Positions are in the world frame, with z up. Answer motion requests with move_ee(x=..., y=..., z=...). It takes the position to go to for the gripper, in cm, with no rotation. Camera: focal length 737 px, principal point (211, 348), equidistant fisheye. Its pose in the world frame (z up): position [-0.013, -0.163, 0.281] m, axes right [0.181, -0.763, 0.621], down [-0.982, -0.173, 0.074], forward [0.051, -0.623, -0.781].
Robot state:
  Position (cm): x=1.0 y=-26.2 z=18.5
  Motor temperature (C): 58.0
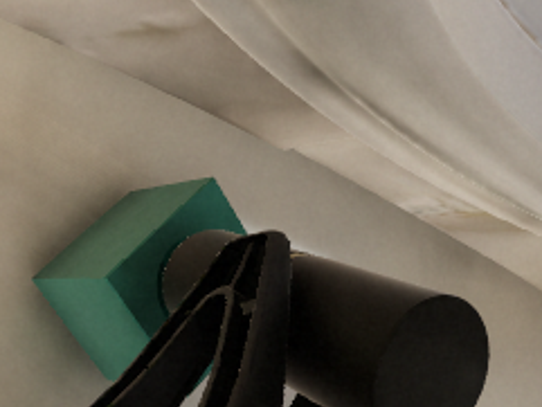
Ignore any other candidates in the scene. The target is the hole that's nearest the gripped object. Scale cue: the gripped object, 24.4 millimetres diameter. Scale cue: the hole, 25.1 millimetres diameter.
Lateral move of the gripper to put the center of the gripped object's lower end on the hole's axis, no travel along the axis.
move_ee(x=1.0, y=-26.8, z=18.5)
